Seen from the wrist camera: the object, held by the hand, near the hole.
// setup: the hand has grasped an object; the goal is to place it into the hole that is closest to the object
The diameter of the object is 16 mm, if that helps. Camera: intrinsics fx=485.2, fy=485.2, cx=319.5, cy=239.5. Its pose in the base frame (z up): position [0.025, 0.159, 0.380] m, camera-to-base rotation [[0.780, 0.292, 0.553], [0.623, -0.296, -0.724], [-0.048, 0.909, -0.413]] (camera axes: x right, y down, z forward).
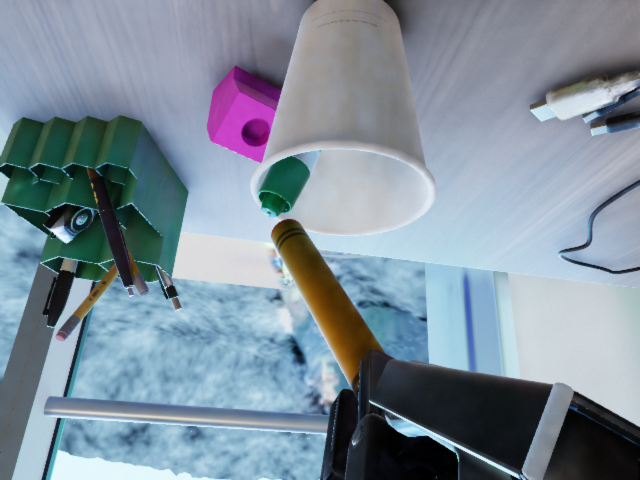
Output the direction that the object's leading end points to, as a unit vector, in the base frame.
[-0.03, -0.62, -0.79]
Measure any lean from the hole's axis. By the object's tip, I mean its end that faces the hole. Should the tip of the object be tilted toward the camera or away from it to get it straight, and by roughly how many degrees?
Toward the camera, 2.0°
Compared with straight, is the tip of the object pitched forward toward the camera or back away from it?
The tip is pitched back away from the camera.
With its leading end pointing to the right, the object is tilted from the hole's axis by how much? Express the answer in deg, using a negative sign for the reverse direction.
-4.9
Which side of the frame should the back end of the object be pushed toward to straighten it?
Left
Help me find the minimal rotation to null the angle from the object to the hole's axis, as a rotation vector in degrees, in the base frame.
[5, -1, 1]
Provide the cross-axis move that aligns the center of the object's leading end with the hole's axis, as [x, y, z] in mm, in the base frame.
[4.2, 4.7, -3.1]
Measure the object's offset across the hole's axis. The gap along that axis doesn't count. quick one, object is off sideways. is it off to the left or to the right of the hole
to the left
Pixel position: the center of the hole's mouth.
[256, 132]
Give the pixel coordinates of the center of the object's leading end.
[286, 232]
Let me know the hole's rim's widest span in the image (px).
30
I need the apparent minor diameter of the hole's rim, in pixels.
28
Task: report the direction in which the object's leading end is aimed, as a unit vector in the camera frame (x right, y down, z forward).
[-0.37, -0.54, 0.76]
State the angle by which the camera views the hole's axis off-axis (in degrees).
27.8
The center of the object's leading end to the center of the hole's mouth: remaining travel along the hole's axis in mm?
101.8 mm
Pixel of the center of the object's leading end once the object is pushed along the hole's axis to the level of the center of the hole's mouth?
[246, 137]
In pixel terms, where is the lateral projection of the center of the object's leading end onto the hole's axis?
[299, 226]
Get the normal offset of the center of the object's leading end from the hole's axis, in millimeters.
7.0
